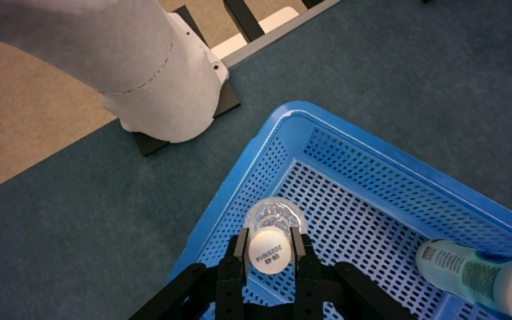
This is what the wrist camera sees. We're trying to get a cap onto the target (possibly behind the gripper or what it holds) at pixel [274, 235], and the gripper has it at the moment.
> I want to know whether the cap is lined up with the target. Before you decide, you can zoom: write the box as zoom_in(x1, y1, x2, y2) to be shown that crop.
zoom_in(210, 180, 310, 280)
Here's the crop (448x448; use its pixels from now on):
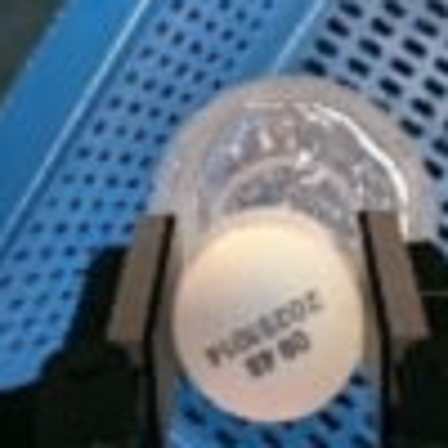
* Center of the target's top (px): (287, 249)
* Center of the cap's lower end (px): (269, 303)
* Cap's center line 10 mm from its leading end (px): (268, 315)
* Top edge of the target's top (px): (286, 174)
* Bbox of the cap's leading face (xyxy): [176, 207, 363, 402]
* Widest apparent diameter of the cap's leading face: 197 px
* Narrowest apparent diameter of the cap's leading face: 186 px
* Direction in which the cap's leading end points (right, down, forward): [0.08, 0.17, 0.98]
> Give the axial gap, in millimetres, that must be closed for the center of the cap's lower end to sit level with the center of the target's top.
Hard to tell when looking along the axis: roughly 0 to 17 mm. A look from the side would settle it.
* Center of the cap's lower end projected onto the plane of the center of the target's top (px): (270, 295)
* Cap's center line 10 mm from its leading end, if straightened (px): (267, 315)
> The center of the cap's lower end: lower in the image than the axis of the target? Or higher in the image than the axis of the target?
Lower
